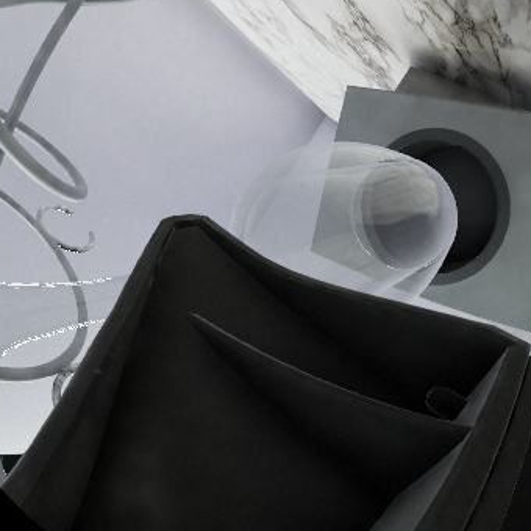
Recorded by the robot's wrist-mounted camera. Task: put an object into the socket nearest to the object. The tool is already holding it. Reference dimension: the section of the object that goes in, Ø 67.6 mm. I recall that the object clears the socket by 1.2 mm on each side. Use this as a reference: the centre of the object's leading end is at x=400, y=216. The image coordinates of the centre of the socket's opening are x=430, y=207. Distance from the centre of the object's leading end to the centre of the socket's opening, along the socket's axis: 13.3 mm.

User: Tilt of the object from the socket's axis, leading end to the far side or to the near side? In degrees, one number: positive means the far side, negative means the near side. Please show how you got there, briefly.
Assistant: If it were straight, the object would be seen about 26° from end-on
It's seen about 26° from end-on
Its rear end leans 26 - 26 = 0°
Final answer: 0
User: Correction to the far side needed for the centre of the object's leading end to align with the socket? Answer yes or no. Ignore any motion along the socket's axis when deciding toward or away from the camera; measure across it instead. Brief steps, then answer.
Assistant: Leading end at x=400, y=216, socket at x=430, y=207
Gap along the axis ≈ 13.3 mm
Pushed straight in, it lands at x=411, y=214
Its miss has a component of 19.9 px to the far side
Scale that way ≈ 1.78 px/mm
Offset = 19.9 / 1.78 = 11.2 mm
Final answer: no
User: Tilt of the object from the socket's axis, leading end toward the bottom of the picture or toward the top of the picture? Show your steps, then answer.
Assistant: Leading end at x=400, y=216
50 mm back along its center line: x=345, y=235
If it were straight, that would be at x=342, y=224
The difference has a component of 11.0 px toward the bottom of the picture
At about 2.65 px/mm, that's 11.0 / 2.65 = 4.2 mm
Its rear end leans asin(4.2 / 50) = 5° that way, so its leading end points toward the top of the picture
Final answer: up
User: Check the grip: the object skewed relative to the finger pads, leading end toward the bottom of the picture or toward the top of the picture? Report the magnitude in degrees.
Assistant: down, 1°
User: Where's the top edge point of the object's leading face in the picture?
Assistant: x=389, y=157
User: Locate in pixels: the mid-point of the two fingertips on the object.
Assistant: x=147, y=247
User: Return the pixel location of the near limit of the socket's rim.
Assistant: x=496, y=195
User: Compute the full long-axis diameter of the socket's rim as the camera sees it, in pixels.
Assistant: 134 px
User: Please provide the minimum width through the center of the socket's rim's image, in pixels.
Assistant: 126 px
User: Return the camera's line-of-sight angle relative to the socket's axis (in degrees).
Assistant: 21°
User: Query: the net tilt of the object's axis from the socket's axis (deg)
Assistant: 5°
